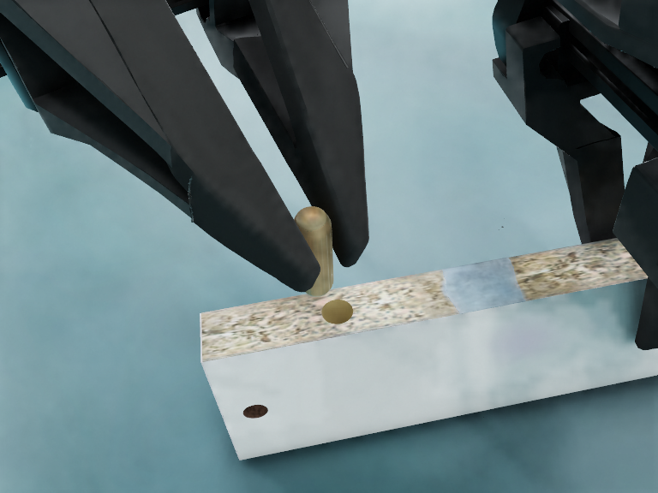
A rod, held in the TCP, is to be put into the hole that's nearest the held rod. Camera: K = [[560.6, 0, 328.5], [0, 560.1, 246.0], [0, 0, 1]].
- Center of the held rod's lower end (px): [317, 286]
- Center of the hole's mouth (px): [337, 311]
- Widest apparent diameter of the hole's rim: 32 px
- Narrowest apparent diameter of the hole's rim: 25 px
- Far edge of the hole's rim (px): [336, 299]
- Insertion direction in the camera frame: [0.05, 0.71, 0.70]
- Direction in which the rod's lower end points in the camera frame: [0.03, 0.59, 0.81]
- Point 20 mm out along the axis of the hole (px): [333, 257]
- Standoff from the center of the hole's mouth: 16.1 mm
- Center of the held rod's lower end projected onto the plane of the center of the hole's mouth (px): [321, 329]
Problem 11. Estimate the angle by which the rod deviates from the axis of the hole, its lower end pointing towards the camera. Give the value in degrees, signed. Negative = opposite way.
-10
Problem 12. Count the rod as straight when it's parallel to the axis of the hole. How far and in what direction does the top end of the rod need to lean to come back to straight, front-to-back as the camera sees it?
10° away from the camera
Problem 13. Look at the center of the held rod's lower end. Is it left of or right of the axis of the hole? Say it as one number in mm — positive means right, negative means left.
-4.4
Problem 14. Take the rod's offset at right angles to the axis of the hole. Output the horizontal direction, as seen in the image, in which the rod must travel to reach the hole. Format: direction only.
right
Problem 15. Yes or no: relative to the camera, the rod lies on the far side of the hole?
No
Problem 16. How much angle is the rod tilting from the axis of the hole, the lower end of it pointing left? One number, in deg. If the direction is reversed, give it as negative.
1
